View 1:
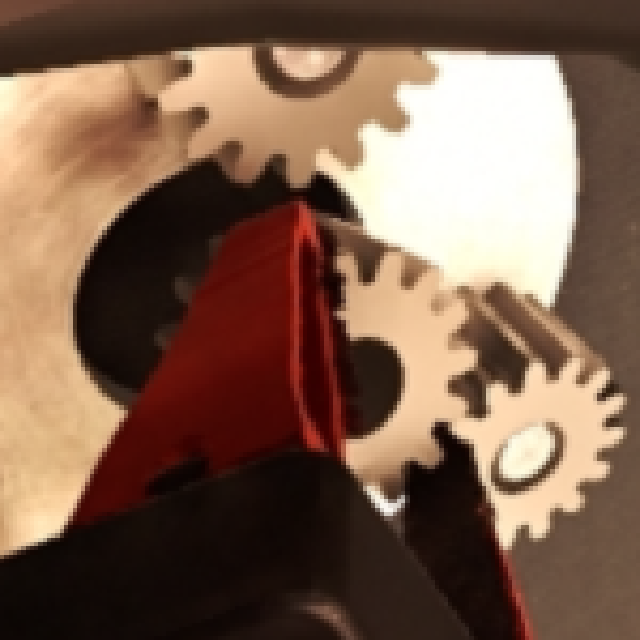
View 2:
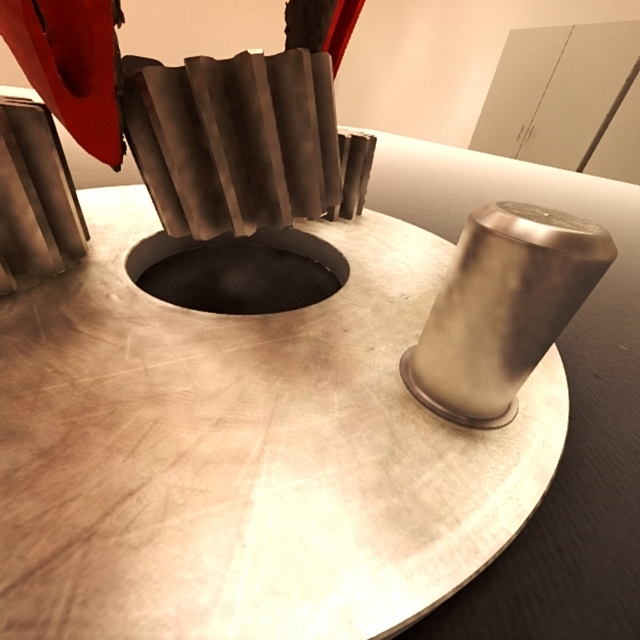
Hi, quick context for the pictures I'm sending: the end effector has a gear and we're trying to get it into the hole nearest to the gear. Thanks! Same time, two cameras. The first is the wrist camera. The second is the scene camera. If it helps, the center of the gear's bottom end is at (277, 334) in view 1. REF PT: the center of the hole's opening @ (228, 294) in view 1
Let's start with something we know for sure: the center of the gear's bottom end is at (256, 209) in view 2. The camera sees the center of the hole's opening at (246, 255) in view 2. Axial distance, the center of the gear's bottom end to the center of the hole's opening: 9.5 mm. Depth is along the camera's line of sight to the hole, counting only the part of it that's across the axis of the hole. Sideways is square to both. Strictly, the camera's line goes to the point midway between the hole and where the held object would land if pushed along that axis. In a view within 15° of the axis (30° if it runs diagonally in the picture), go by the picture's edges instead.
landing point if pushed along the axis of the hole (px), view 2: (255, 246)
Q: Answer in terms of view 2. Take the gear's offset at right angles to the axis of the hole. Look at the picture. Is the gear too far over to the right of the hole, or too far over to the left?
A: right
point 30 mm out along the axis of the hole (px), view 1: (299, 400)
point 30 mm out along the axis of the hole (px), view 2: (244, 105)
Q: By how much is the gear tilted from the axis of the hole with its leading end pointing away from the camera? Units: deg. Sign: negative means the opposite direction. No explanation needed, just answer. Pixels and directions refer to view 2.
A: -3.9
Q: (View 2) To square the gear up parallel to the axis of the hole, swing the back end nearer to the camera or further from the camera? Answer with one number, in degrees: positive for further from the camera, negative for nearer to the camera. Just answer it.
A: -3.9
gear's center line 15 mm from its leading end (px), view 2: (239, 137)
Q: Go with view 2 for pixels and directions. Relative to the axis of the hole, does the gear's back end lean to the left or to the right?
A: left
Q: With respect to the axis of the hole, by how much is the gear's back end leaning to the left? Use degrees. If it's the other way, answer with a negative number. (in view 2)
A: 14.1
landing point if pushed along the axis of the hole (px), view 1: (256, 304)
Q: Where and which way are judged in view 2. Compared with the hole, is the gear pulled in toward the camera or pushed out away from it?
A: Pushed out
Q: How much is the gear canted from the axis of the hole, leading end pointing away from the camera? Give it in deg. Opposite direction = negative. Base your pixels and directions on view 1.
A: 9.3
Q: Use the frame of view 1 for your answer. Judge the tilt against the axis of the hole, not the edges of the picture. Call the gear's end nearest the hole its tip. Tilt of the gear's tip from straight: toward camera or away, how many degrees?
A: Away, 9.3°
